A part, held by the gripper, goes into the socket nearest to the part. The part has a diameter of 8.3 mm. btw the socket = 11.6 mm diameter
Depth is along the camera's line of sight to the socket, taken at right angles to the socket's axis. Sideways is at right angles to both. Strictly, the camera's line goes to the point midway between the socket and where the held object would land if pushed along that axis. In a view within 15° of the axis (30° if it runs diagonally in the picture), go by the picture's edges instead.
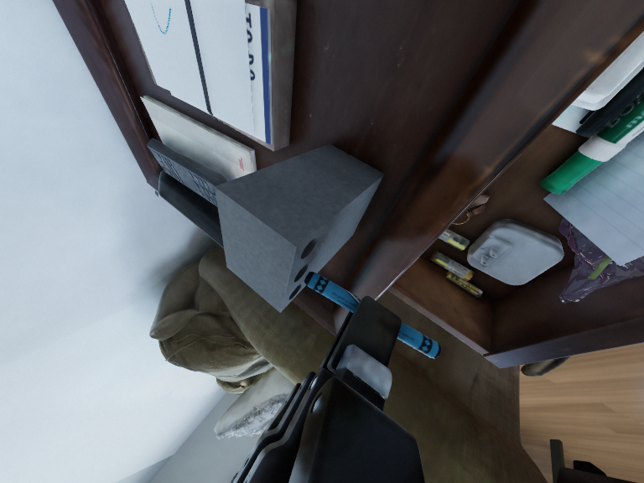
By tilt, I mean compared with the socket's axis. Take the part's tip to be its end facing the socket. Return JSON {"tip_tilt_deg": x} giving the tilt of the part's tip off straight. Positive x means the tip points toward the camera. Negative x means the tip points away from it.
{"tip_tilt_deg": 9}

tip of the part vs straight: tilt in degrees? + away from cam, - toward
-9°

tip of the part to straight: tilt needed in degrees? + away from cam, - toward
+9°

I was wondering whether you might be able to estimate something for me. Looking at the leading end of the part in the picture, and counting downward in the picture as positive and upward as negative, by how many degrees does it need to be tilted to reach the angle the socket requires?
-7°
